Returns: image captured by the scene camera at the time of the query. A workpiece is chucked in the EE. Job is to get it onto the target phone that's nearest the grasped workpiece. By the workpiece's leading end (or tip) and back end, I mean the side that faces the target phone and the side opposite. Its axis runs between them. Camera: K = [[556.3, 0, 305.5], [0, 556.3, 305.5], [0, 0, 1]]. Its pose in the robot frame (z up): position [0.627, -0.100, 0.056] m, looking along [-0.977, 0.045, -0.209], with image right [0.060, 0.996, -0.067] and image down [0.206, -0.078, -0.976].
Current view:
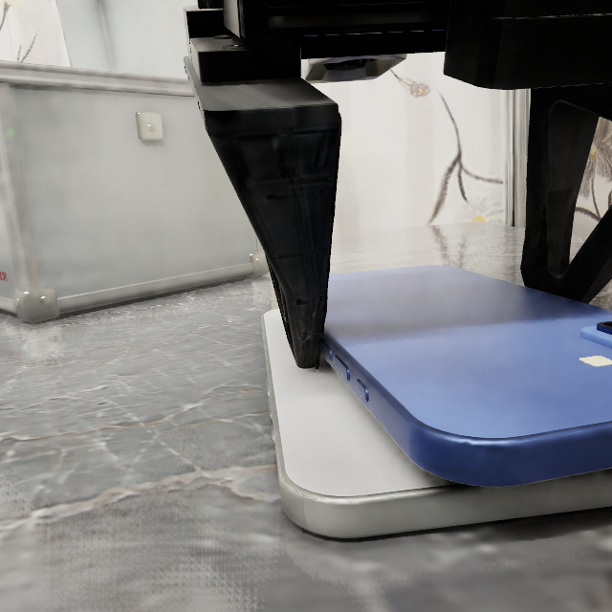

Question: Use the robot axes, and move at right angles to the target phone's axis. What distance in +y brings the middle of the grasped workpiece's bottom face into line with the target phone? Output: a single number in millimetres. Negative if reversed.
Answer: -13.2
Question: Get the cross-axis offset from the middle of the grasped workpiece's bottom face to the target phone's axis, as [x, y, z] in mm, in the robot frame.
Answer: [-8.5, -13.2, 0.0]
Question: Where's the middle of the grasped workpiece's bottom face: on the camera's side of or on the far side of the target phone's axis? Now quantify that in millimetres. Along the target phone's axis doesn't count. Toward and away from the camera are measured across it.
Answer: camera's side, 5.0 mm
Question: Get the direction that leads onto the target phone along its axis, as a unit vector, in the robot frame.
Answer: [0.00, 0.00, -1.00]
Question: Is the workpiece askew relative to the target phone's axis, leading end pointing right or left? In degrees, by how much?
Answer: 0°
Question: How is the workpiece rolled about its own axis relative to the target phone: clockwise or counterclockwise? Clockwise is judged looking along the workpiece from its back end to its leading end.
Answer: counterclockwise
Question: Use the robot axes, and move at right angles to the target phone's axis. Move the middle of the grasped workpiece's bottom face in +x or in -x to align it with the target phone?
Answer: -x
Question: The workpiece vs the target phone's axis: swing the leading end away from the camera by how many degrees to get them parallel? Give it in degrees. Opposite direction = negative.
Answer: 0
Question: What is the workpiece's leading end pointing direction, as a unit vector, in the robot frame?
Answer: [-0.01, 0.00, -1.00]
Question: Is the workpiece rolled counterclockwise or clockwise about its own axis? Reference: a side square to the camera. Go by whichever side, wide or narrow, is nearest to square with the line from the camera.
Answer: counterclockwise
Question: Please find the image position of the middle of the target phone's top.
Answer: (390, 350)
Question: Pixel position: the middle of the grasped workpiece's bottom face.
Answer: (443, 335)
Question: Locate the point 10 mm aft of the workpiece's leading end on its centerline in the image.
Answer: (443, 299)
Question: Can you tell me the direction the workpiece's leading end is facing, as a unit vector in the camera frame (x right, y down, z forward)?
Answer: [0.06, 0.97, 0.22]
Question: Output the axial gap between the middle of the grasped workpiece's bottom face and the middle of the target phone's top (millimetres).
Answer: 5.8 mm
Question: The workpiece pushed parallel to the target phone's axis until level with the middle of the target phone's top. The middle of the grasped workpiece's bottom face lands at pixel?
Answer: (444, 355)
